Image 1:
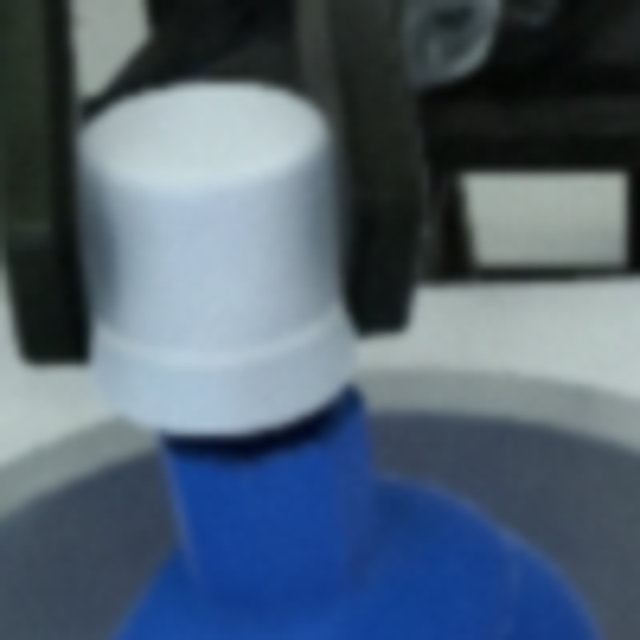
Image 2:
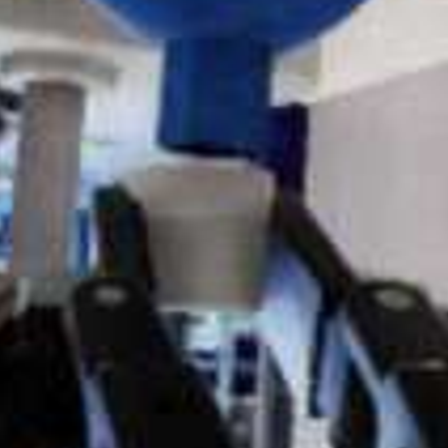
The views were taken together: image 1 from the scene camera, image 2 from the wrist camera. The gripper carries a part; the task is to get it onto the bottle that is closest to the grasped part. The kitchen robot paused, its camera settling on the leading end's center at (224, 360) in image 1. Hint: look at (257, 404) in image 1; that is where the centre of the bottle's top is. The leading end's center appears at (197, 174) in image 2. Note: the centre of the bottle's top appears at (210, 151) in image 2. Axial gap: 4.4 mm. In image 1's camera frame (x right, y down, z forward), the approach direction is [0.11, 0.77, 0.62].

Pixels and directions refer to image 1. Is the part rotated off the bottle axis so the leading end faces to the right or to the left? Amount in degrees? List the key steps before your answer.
Leading end at (224, 360)
20 mm back along its center line: (205, 160)
If it were straight, that would be at (188, 164)
The difference has a component of 17.2 px to the right
At about 11.75 px/mm, that's 17.2 / 11.75 = 1.5 mm
Its rear end leans asin(1.5 / 20) = 4° that way, so its leading end points to the left
=> left, 4°

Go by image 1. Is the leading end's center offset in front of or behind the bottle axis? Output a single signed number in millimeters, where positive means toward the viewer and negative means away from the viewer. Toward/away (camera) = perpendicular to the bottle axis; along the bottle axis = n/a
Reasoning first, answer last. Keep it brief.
Image 1: leading end at (224, 360), bottle at (257, 404)
Image 2: leading end at (197, 174), bottle at (210, 151)
Let g be the gap along the axis, d the offset away from image 1's camera, and s the offset to the right in image 1
s ≈ -2.3 mm
In image 1 it looks 4.5 mm out along the axis: 0.83 g + 0.56 d + 0.01 s = 4.5
In image 2 it looks 4.1 mm out along the axis: 0.99 g - 0.15 d + 0.03 s = 4.1
Solving: g = 4.4 mm, d = 1.5 mm
=> -1.5

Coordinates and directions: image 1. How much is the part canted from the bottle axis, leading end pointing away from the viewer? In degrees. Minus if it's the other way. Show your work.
Leading end at (224, 360)
20 mm back along its center line: (205, 160)
If it were straight, that would be at (188, 164)
The difference has a component of 1.5 px away from the viewer
At about 5.11 px/mm, that's 1.5 / 5.11 = 0.3 mm
Its rear end leans asin(0.3 / 20) = 1° that way, so its leading end points toward the viewer
=> -1

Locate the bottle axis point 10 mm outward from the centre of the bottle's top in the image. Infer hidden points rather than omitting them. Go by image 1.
(241, 313)

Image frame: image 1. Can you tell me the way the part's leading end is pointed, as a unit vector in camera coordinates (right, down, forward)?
[0.04, 0.79, 0.61]

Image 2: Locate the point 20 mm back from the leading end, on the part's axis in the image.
(198, 292)

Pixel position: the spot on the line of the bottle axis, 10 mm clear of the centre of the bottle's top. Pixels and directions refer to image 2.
(207, 208)

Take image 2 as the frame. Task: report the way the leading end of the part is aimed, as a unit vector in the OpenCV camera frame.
[0.03, -0.98, 0.19]

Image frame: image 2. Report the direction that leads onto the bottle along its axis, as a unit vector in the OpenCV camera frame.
[0.10, -0.98, 0.18]

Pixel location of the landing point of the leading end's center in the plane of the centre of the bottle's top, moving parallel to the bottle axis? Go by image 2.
(199, 148)

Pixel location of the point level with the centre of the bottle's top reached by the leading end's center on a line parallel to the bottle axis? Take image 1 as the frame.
(231, 399)
